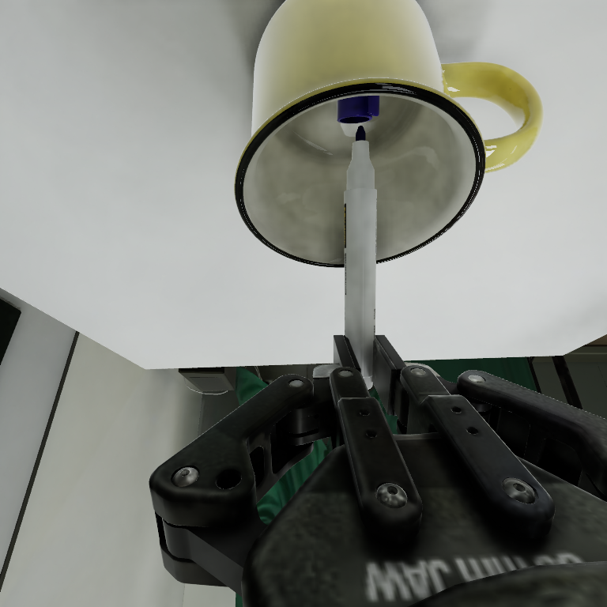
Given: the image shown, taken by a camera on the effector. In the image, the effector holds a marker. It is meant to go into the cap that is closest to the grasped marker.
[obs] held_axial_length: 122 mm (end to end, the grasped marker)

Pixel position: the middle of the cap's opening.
[354, 120]
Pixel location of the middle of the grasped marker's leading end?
[360, 125]
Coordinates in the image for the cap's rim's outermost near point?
[354, 116]
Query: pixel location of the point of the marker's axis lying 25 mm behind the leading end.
[360, 183]
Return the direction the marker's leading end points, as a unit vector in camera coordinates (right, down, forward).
[-0.02, -0.99, -0.13]
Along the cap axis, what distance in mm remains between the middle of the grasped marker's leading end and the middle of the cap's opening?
2.4 mm
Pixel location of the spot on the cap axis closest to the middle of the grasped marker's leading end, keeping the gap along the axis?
[354, 125]
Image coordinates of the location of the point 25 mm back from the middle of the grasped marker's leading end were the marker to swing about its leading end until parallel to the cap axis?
[359, 184]
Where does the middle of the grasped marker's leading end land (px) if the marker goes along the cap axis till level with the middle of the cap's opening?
[360, 119]
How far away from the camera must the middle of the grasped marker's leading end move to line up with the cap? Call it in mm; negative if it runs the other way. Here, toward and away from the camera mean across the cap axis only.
0.3
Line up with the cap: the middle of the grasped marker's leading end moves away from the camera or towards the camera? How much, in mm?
0.3 mm away
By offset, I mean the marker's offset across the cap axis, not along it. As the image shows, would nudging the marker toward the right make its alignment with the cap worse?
Yes
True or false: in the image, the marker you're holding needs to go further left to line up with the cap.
True
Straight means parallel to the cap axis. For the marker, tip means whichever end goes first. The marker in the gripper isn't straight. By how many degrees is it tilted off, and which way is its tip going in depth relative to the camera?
9°, tip away from the camera
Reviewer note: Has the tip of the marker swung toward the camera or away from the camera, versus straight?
The tip has swung 9° away from the camera.
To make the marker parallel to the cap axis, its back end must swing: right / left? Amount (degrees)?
1° left
